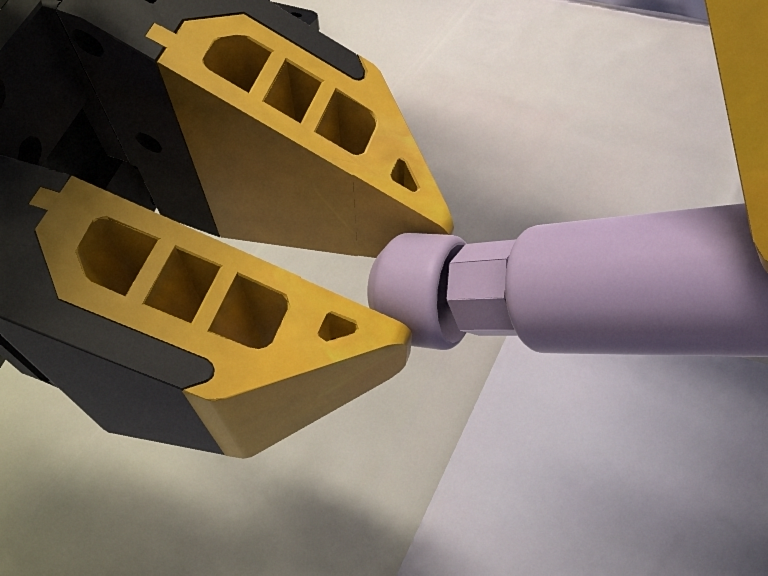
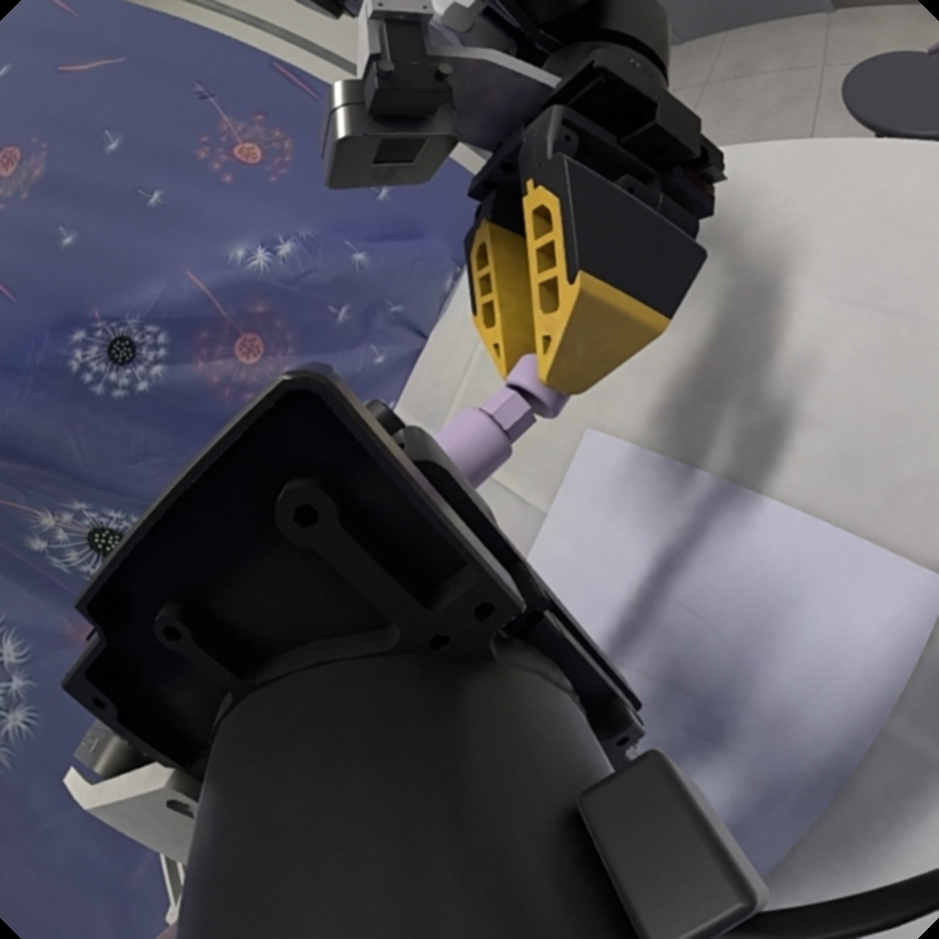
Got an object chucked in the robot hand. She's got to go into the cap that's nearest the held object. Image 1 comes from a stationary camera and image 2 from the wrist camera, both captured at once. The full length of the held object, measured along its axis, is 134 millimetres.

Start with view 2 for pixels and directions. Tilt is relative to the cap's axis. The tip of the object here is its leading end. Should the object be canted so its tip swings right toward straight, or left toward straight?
Left
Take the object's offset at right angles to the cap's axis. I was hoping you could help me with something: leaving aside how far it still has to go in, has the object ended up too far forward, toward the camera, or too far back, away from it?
forward
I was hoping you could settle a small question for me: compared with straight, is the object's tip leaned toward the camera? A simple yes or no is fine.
No
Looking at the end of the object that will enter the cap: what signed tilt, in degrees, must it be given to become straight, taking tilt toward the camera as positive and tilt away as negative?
5°
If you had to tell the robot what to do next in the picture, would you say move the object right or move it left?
I'd say move it right.
